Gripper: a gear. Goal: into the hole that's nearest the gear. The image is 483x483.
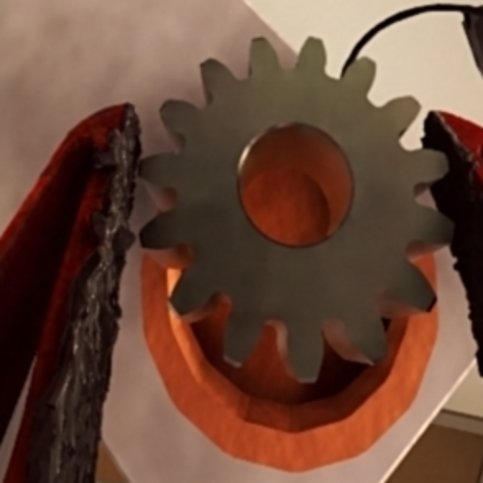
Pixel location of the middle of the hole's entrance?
(287, 279)

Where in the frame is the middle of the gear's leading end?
(284, 214)

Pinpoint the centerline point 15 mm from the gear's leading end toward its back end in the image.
(290, 196)

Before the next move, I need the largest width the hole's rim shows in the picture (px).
281

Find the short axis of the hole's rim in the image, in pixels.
239

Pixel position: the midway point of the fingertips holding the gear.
(283, 145)

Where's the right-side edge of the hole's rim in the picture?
(409, 280)

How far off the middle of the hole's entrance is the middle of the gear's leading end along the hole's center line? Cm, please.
Hard to tell when looking along the axis: roughly 0.90 to 2.30 cm. A look from the side would help.

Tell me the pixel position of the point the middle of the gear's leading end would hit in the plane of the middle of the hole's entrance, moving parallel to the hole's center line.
(285, 213)

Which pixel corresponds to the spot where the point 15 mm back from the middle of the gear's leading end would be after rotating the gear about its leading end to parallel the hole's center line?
(284, 216)

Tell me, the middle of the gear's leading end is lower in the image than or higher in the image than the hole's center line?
higher

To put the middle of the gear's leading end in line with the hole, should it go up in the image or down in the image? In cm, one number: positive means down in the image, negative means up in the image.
1.09

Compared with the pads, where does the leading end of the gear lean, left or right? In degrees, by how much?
0.9° right

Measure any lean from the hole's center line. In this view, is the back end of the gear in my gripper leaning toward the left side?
No

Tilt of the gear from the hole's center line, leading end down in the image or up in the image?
down

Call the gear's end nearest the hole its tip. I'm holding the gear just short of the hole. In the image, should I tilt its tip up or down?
Up
